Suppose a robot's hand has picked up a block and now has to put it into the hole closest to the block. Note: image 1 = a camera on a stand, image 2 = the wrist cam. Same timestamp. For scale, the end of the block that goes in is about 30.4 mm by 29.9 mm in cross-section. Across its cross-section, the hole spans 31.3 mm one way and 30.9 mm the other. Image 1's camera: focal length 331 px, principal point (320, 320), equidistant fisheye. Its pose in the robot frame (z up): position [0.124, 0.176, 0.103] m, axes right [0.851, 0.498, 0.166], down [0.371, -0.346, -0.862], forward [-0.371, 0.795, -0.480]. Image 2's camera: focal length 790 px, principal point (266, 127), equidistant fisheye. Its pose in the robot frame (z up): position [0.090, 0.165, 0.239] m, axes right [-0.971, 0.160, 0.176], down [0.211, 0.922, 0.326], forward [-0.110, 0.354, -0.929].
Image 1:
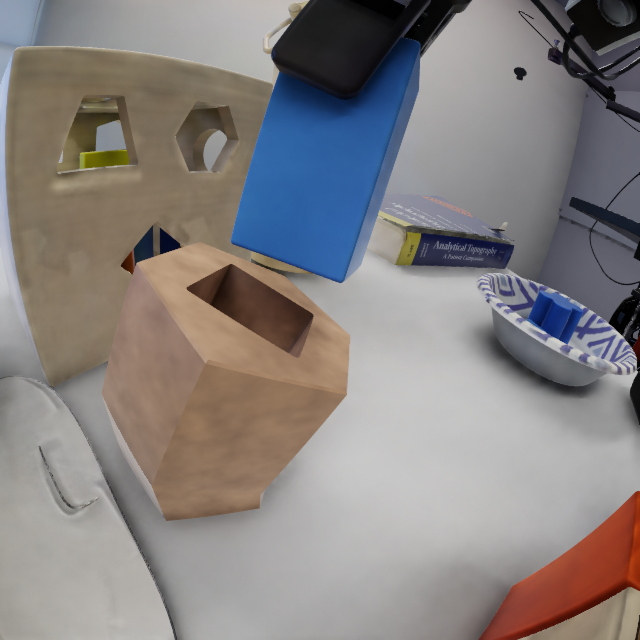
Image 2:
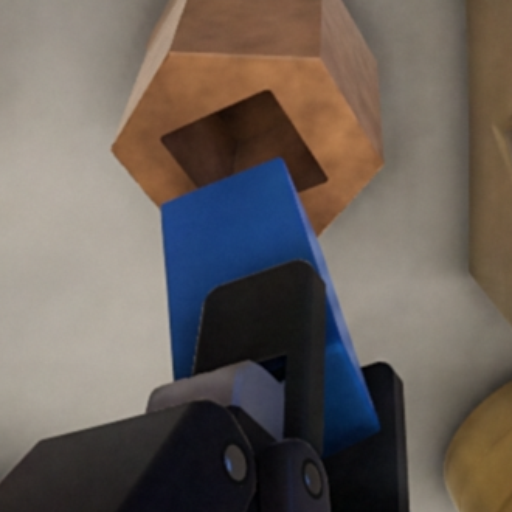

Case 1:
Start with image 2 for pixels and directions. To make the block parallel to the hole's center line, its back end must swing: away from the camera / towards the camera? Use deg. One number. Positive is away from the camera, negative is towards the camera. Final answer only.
9
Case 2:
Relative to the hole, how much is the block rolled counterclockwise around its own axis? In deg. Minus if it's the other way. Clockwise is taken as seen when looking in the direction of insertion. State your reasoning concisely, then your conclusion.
Across its leading end, its midline runs from (183, 248) to (302, 203)
Matched to the hole, that would run from (188, 255) to (297, 195)
So it's rolled about 10° clockwise
So: -10
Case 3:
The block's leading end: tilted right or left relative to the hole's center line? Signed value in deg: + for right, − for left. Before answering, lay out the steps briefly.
Leading end at (242, 226)
30 mm back along its center line: (259, 312)
If it were straight, that would be at (228, 325)
The difference has a component of 28.9 px right
At about 4.87 px/mm, that's 28.9 / 4.87 = 5.9 mm
Its back end leans asin(5.9 / 30) = 11° that way, so its leading end points left
So: -11
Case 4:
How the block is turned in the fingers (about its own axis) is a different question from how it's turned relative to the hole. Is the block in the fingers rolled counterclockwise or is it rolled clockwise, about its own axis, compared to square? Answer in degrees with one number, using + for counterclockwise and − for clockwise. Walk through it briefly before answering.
Across its leading end, its midline runs from (183, 248) to (302, 203)
Square in the fingers, that would run from (189, 256) to (297, 195)
So it's rolled about 10° clockwise
So: -10
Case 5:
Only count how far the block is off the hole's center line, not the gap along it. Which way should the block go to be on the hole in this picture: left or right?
left
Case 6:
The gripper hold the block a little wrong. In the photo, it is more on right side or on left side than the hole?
Right side
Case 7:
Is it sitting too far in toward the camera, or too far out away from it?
Too far out away from it
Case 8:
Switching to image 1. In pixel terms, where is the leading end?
(302, 256)
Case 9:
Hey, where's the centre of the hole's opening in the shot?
(258, 303)
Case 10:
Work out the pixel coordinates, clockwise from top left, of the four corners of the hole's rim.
(184, 288), (231, 262), (315, 315), (298, 360)
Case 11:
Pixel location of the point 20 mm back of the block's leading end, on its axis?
(324, 186)
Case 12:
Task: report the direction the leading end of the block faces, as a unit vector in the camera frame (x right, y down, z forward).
[-0.30, 0.88, 0.36]
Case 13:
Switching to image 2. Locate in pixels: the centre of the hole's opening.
(244, 159)
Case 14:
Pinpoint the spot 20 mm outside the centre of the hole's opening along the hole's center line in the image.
(236, 215)
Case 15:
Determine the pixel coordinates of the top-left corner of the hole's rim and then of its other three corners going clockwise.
(157, 136), (269, 87), (330, 180), (223, 221)
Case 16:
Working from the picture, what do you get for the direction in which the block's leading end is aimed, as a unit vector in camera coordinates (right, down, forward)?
[-0.14, -0.49, 0.86]
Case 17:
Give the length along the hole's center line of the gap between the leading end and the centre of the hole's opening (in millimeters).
15.7
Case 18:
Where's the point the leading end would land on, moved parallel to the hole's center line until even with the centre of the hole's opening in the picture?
(248, 183)
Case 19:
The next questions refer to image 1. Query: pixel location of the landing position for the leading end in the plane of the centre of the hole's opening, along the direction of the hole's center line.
(274, 301)
